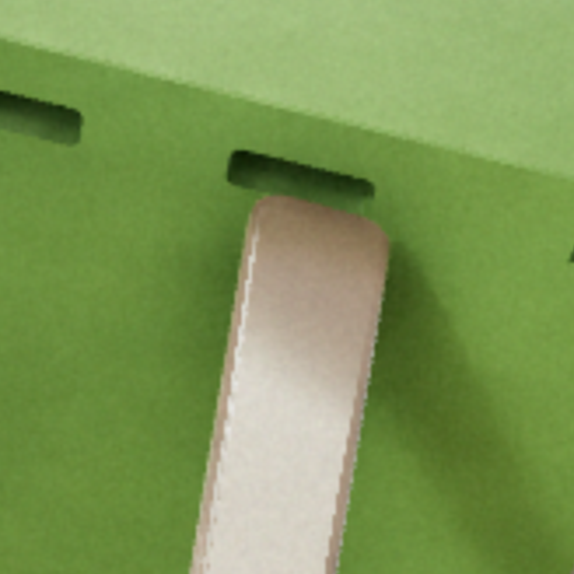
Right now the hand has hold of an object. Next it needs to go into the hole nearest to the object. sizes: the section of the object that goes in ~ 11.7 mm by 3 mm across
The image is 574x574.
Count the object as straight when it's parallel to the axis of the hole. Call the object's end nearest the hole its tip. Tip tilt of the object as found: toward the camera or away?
As found, the tip is tilted 2° away from the camera.
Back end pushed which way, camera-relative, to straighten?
Away from the camera.
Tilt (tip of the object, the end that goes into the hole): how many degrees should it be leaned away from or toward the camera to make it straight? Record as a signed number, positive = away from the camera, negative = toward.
-2°
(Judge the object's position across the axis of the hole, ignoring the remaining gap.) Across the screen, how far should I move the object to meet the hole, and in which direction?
2.2 mm to the left
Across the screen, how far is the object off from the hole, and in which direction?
2.2 mm to the right
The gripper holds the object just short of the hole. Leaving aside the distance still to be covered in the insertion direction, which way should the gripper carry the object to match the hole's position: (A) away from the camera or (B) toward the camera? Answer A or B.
B
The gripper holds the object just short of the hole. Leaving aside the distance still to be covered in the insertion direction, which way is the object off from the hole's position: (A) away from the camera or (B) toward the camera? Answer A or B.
A
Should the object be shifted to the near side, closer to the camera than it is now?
Yes
